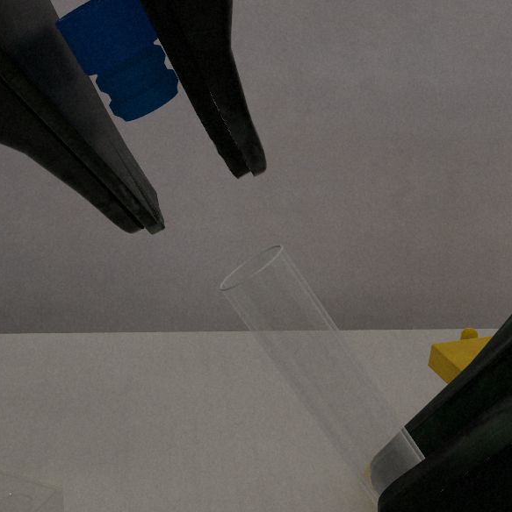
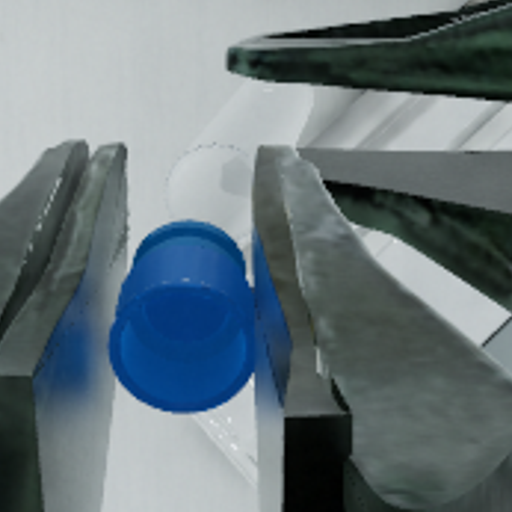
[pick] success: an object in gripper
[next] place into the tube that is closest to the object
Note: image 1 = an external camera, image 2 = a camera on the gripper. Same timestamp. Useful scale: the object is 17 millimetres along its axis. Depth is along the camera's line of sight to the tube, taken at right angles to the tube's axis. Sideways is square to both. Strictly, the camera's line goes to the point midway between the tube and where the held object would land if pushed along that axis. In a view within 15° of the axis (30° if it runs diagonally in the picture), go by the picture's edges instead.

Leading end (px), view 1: (151, 105)
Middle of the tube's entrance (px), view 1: (250, 266)
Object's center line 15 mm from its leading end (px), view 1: (99, 12)
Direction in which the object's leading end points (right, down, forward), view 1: [0.44, 0.79, 0.42]
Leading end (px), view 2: (189, 265)
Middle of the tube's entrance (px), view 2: (216, 195)
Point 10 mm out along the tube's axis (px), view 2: (203, 216)
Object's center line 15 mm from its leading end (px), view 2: (183, 341)
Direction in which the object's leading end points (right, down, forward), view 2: [0.04, -0.45, 0.89]
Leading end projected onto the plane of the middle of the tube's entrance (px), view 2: (229, 196)
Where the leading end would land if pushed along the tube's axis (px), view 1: (258, 261)
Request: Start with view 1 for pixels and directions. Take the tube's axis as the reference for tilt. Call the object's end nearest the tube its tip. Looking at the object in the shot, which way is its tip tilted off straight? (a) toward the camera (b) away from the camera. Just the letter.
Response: b
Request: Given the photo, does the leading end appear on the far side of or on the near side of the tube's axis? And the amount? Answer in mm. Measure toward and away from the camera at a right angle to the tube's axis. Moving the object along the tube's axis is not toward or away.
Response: 0 mm
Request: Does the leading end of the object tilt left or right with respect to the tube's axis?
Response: Left
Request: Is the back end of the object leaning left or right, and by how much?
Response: Right, 6°
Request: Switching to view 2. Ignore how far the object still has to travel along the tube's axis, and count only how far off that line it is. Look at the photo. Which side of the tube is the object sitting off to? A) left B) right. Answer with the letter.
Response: B
